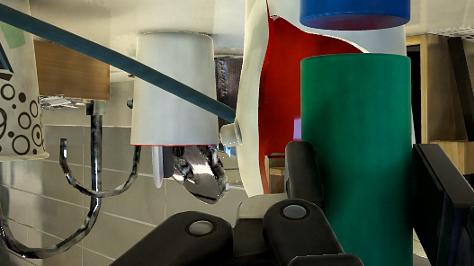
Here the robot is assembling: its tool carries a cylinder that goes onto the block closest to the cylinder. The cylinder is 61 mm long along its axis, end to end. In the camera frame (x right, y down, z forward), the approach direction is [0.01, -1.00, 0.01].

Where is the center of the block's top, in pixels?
(354, 23)
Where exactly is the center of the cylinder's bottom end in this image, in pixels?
(355, 58)
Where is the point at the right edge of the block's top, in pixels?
(410, 22)
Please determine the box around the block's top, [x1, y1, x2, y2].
[299, 13, 410, 31]
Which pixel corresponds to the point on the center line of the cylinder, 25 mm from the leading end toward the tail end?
(355, 150)
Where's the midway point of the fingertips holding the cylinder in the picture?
(356, 176)
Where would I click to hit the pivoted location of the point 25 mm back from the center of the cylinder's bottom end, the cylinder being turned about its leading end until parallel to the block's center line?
(354, 150)
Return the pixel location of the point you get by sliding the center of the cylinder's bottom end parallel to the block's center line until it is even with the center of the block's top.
(355, 24)
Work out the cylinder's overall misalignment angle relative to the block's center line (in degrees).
0.8
